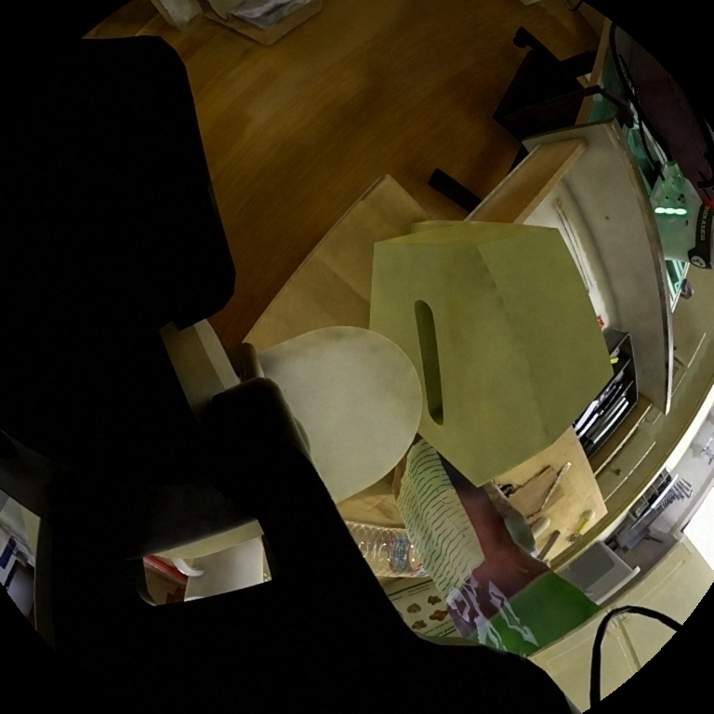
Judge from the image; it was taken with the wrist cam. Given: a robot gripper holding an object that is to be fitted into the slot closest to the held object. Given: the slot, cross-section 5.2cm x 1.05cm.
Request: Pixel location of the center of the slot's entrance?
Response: (431, 369)
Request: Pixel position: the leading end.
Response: (417, 383)
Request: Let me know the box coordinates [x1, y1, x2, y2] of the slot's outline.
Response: [414, 300, 443, 425]
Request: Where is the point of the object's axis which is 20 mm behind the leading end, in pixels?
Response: (356, 414)
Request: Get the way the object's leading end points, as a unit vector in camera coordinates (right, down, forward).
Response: [0.88, -0.39, 0.29]
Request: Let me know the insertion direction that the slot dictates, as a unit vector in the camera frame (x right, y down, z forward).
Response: [0.88, -0.37, 0.28]
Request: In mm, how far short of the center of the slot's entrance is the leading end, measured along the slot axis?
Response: 15 mm
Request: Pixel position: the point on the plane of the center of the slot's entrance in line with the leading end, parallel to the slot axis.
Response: (456, 363)
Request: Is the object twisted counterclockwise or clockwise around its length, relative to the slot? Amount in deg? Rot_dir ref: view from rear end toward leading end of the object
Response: 4 degrees counterclockwise
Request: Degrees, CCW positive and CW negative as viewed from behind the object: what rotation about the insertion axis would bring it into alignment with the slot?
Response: -4°
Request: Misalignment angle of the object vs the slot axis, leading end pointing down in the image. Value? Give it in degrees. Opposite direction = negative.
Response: -1
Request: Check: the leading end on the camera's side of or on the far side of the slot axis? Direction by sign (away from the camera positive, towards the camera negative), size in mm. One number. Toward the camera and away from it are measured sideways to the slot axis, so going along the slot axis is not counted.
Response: -17
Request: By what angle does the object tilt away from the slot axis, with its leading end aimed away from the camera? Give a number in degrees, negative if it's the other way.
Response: 1
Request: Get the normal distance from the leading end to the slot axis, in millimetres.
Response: 17
